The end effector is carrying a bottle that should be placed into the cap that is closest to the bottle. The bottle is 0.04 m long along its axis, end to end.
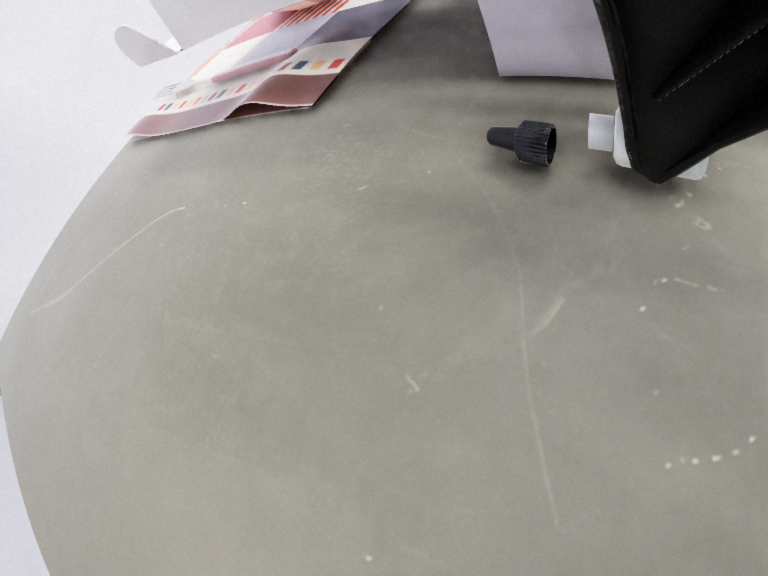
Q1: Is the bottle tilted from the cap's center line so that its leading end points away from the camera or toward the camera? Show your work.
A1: If it were straight, the bottle would be seen about 81° from end-on
It's seen about 88° from end-on
Its back end leans 88 - 81 = 7° away from the camera, so its leading end points toward the camera
So: Toward
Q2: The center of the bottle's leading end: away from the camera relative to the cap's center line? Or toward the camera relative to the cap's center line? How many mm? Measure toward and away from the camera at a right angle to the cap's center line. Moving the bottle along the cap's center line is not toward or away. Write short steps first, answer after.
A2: Leading end at (589, 130), cap at (551, 145)
Gap along the axis ≈ 12.5 mm
Pushed straight in, it lands at (553, 124)
Its miss has a component of 0.7 px toward the camera
Scale that way ≈ 0.69 px/mm
Offset = 0.7 / 0.69 = 1.0 mm
So: 1.0 mm toward
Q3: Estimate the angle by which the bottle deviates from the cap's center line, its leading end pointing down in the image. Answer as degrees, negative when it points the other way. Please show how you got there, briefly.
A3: Leading end at (589, 130)
10 mm back along its center line: (618, 134)
If it were straight, that would be at (617, 136)
The difference has a component of 2.4 px up in the image
At about 3.0 px/mm, that's 2.4 / 3.0 = 0.8 mm
Its back end leans asin(0.8 / 10) = 5° that way, so its leading end points down in the image
So: 5
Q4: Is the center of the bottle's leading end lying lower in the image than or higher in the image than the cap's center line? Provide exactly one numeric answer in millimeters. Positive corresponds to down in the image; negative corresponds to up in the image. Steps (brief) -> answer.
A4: Leading end at (589, 130), cap at (551, 145)
Gap along the axis ≈ 12.5 mm
Pushed straight in, it lands at (553, 124)
Its miss has a component of 21.6 px up in the image
Scale that way ≈ 2.85 px/mm
Offset = 21.6 / 2.85 = 7.6 mm
So: -7.6
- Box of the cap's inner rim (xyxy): [546, 127, 556, 163]
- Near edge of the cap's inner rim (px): (547, 145)
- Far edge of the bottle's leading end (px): (589, 131)
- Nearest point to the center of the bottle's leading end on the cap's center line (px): (586, 152)
